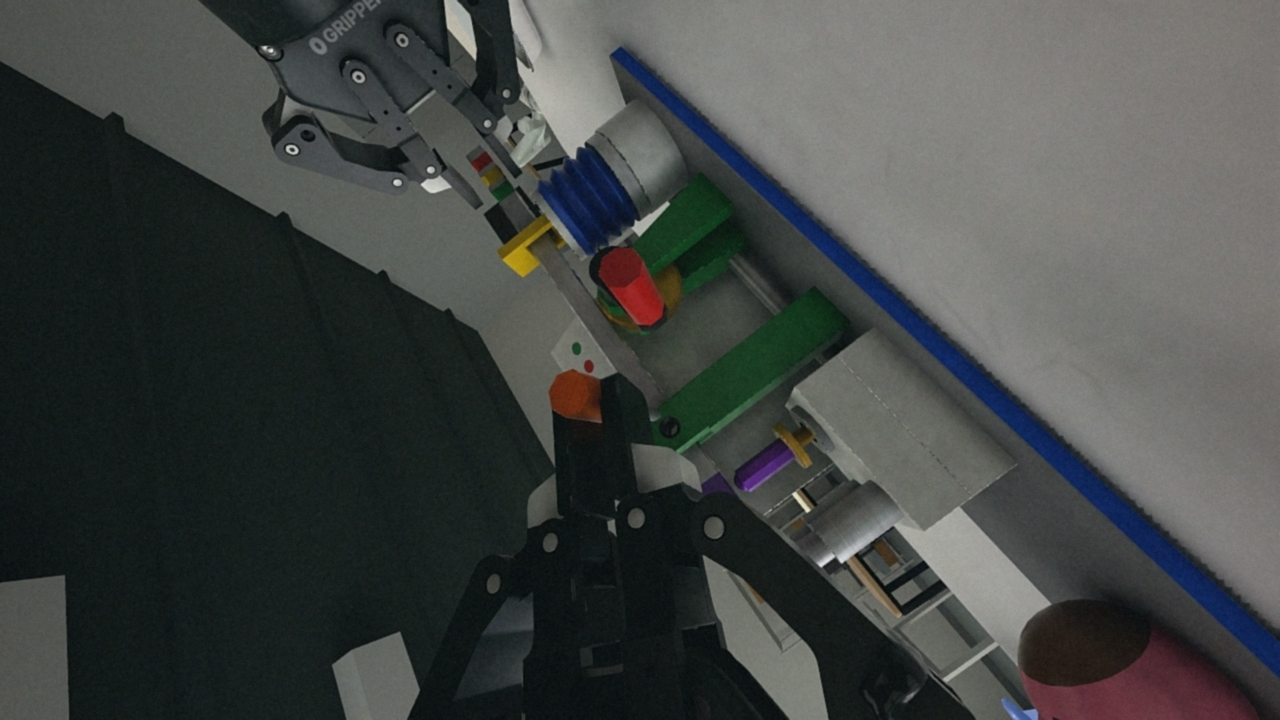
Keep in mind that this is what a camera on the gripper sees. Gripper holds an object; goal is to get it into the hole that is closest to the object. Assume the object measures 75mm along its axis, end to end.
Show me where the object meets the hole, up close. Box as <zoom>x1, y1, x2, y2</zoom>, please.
<zoom>620, 370, 720, 470</zoom>
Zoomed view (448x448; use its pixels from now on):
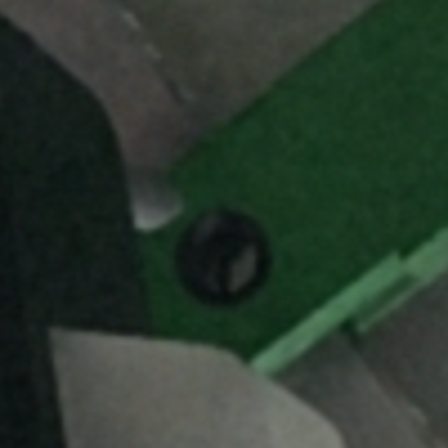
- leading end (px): (169, 203)
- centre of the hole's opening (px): (222, 258)
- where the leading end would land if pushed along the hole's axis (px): (201, 223)
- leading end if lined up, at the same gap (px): (192, 240)
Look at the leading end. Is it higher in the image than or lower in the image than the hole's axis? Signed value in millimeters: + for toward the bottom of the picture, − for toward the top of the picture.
-3.7
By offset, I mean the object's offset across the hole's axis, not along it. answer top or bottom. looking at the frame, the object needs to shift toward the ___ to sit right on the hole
bottom
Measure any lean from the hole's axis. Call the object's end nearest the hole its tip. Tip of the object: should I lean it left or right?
Left.
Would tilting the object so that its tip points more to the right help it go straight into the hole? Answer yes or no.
no
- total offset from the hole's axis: 4.4 mm
